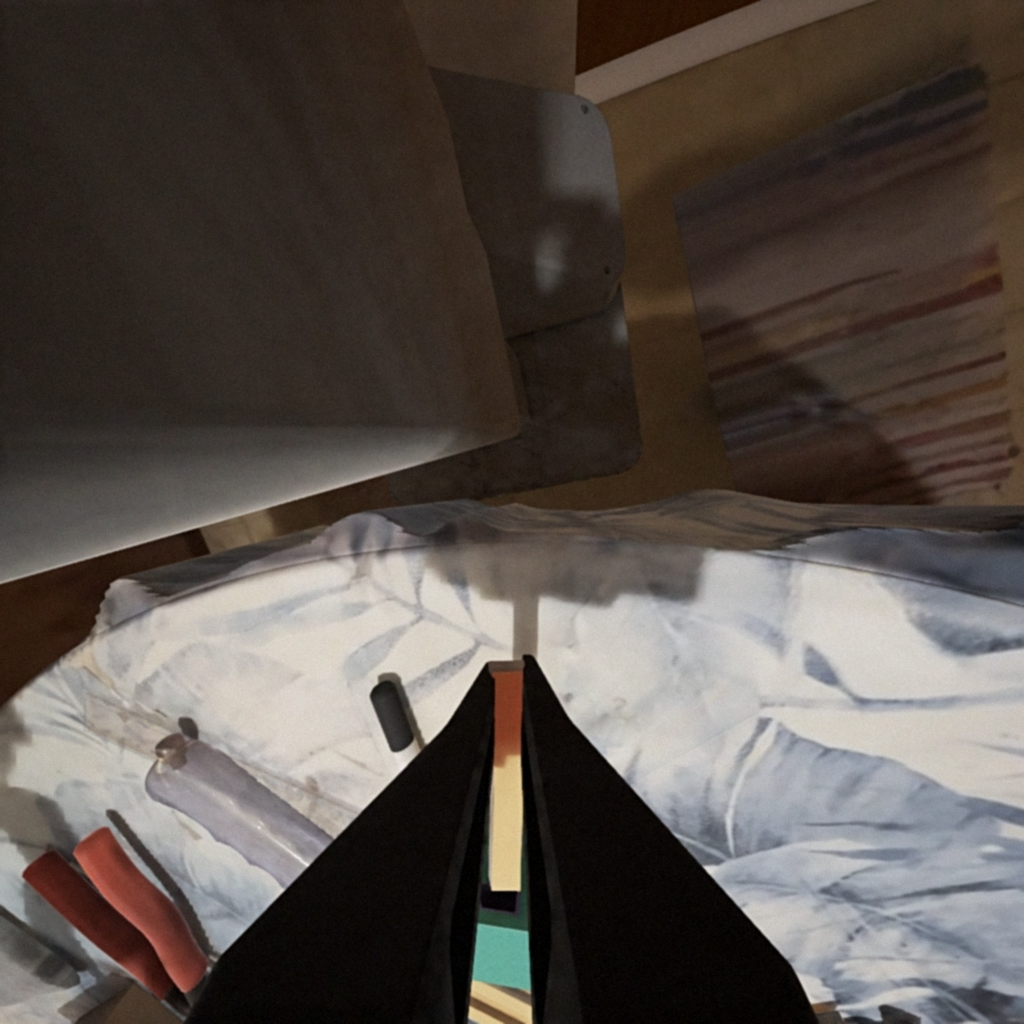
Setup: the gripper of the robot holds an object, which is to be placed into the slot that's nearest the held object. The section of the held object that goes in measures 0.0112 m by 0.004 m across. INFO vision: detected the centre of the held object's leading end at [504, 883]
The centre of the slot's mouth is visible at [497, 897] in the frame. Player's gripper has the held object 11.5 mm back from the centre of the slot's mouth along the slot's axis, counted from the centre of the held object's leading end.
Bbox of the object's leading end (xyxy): [489, 876, 520, 891]
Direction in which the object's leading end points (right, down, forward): [-0.01, 0.94, 0.33]
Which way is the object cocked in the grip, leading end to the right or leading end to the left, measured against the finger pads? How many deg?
Right, 1°
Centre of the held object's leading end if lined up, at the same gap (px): [497, 874]
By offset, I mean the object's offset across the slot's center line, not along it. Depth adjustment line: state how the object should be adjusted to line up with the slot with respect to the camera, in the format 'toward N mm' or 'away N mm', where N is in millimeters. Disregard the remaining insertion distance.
away 2.7 mm
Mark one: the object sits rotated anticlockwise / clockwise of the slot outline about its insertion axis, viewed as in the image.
anticlockwise
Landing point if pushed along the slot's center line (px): [504, 906]
